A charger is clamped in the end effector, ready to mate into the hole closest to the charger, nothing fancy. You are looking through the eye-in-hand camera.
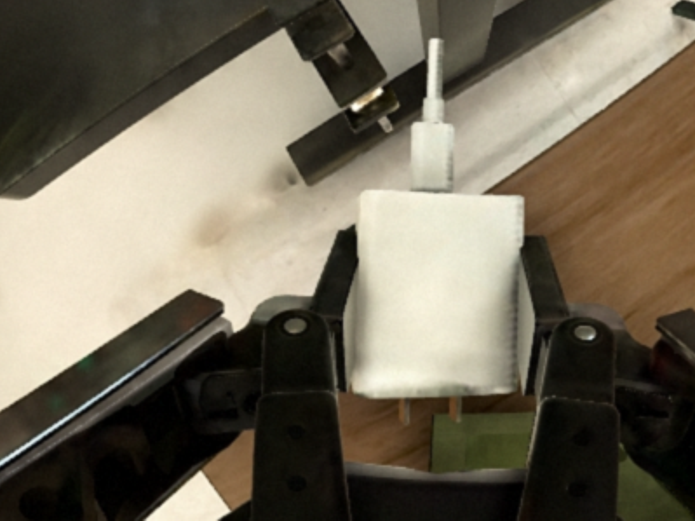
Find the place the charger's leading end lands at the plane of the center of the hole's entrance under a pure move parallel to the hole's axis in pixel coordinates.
(428, 471)
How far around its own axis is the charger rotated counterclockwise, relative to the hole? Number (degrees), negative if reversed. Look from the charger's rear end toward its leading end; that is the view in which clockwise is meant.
15
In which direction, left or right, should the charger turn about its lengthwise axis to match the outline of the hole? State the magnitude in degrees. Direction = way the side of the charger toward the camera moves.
left, 15 degrees
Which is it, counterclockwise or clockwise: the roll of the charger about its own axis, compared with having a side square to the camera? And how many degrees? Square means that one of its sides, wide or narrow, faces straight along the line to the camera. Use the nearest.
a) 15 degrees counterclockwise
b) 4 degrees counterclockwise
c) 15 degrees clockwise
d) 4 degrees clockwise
a
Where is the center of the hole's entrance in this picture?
(542, 449)
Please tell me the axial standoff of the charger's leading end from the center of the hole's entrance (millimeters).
14.3 mm
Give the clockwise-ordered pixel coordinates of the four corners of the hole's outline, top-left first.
(462, 434), (605, 427), (632, 461), (465, 472)
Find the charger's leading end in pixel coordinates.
(429, 420)
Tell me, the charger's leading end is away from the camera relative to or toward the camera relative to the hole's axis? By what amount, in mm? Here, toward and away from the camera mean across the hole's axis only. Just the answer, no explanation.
toward, 15.5 mm
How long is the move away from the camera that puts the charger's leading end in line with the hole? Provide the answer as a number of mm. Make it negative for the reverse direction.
15.5
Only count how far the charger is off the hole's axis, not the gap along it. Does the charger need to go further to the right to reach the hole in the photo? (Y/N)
Y
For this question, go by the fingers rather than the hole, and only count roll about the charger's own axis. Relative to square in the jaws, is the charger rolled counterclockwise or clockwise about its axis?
counterclockwise
